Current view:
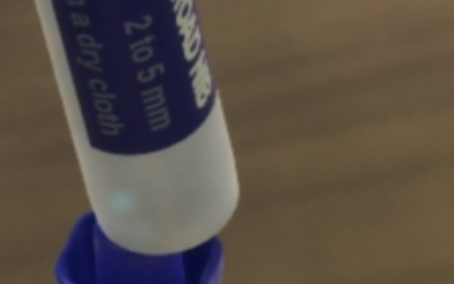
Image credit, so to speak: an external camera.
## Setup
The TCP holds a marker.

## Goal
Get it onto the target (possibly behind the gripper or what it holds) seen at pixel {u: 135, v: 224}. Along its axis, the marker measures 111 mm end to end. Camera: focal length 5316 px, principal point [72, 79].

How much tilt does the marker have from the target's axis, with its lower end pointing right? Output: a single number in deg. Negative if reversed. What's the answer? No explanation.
+7

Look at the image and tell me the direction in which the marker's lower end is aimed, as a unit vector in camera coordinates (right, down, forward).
[0.18, 0.68, 0.71]

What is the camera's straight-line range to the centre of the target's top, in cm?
61.8 cm

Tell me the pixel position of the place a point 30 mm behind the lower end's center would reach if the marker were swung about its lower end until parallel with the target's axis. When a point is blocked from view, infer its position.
[154, 16]

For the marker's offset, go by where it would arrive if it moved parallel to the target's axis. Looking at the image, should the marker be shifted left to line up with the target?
Yes

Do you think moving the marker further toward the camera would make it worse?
No

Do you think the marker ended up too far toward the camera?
No

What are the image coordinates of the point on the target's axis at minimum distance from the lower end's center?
[134, 211]

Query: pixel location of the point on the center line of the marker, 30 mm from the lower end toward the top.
[121, 23]

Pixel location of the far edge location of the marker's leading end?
[162, 147]

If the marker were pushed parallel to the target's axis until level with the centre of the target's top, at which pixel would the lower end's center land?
[168, 213]

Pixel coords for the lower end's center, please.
[167, 200]
